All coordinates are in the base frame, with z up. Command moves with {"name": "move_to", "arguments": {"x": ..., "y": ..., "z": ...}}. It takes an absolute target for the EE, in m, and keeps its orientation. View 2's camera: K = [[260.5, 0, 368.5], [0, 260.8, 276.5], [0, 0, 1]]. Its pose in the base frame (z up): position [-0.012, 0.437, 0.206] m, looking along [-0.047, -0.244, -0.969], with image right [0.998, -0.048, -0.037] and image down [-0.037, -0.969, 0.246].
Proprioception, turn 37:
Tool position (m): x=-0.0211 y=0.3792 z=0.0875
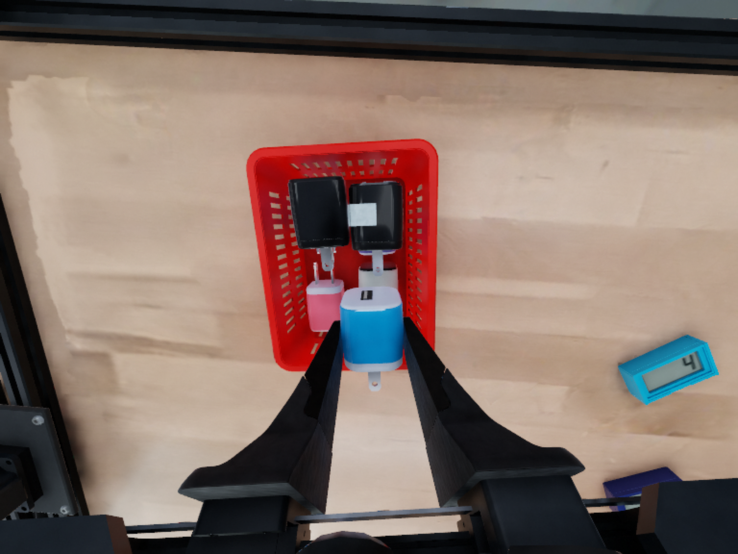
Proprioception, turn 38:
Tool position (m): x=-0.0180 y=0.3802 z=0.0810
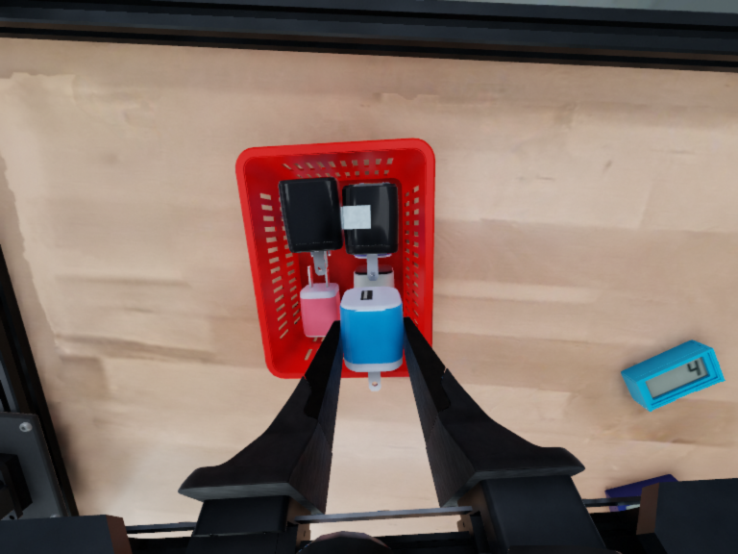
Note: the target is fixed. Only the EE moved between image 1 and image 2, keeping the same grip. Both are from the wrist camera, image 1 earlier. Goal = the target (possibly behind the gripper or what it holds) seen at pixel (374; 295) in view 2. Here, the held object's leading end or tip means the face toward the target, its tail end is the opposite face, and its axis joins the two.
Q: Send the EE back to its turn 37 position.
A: {"name": "move_to", "arguments": {"x": -0.0211, "y": 0.3792, "z": 0.0875}}
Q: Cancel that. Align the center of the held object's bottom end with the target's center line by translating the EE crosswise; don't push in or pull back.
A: {"name": "move_to", "arguments": {"x": -0.0177, "y": 0.3798, "z": 0.0810}}
